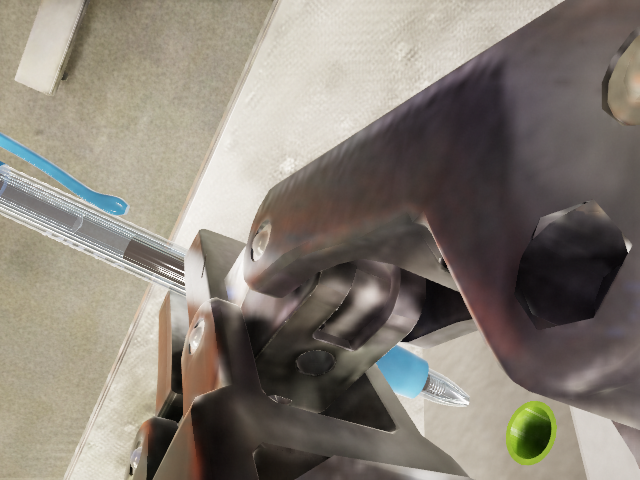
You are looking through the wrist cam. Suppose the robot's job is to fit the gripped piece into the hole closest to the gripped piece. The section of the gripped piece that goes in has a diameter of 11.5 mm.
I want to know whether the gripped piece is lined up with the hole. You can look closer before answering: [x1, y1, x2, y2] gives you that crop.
[330, 180, 630, 480]
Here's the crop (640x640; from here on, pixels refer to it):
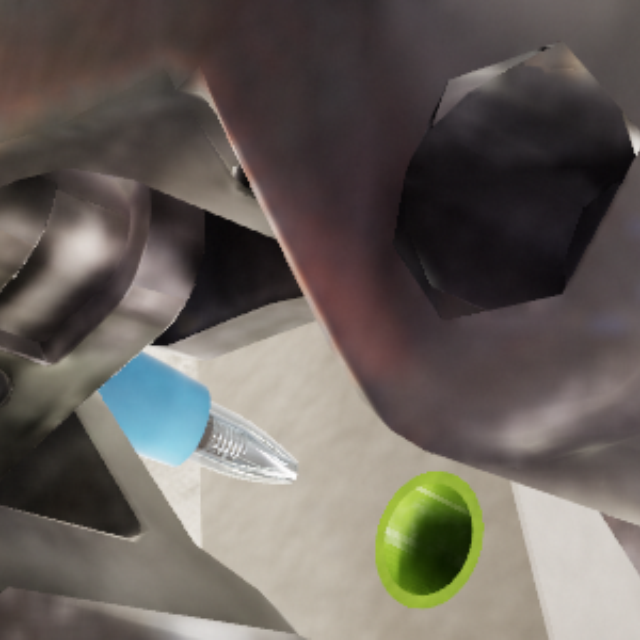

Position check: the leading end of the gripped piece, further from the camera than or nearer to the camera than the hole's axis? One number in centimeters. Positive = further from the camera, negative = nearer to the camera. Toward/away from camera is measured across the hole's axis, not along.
-0.17

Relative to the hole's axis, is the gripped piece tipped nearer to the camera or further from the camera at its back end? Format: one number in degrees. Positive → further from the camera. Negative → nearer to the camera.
+9

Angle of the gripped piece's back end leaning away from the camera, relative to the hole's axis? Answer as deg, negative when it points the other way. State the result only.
+9

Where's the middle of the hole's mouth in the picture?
[426, 538]

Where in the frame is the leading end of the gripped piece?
[291, 472]

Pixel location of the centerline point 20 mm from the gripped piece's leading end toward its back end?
[134, 399]

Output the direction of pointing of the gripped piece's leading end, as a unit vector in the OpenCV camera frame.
[0.89, 0.43, 0.15]

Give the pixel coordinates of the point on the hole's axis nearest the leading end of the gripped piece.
[282, 467]

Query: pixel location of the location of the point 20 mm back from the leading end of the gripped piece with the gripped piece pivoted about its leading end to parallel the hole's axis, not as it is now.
[146, 401]

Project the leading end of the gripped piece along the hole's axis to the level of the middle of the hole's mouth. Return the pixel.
[437, 543]
